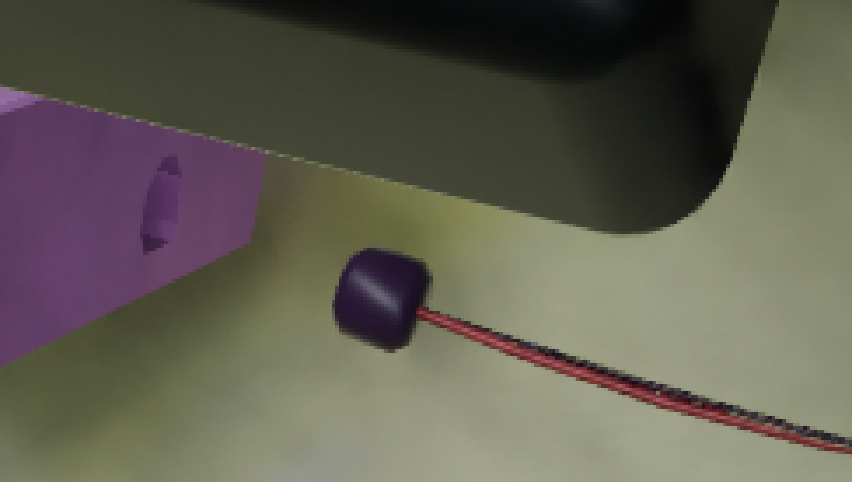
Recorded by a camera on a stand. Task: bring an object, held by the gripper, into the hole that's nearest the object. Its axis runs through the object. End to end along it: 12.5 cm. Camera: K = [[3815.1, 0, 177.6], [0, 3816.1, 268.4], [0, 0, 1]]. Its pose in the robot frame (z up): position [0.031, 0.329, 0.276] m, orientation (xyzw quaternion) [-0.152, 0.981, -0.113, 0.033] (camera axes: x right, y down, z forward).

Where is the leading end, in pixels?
(344, 287)
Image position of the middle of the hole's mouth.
(163, 202)
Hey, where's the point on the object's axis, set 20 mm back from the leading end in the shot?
(636, 384)
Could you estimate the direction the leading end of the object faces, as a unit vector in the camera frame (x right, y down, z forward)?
[-0.92, -0.31, 0.25]
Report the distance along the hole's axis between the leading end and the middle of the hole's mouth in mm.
13.9 mm
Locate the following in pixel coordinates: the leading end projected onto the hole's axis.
(359, 252)
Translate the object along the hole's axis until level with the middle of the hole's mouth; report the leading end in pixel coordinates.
(147, 237)
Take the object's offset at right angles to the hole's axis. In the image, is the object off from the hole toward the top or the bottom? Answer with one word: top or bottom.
bottom
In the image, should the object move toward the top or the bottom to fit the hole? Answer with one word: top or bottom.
top
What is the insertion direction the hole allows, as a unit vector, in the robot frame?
[0.98, 0.00, -0.20]
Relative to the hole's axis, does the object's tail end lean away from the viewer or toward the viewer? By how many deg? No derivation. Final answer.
3° away
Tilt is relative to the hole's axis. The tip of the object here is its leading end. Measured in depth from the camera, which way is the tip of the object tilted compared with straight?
Toward the camera
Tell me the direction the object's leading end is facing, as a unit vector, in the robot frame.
[0.99, -0.06, -0.14]
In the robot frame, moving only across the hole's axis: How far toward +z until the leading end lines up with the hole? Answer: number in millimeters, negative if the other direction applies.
-0.8
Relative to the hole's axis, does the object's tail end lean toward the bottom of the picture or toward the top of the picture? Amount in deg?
4° down
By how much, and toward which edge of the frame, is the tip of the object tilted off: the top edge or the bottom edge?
4° toward the top edge
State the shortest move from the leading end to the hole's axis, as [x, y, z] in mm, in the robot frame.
[-0.2, -2.7, -0.8]
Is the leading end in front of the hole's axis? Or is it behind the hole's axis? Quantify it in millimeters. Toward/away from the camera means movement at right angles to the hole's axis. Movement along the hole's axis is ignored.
1.4 mm in front
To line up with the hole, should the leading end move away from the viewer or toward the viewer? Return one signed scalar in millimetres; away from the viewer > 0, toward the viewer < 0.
1.4
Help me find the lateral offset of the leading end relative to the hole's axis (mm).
2.8
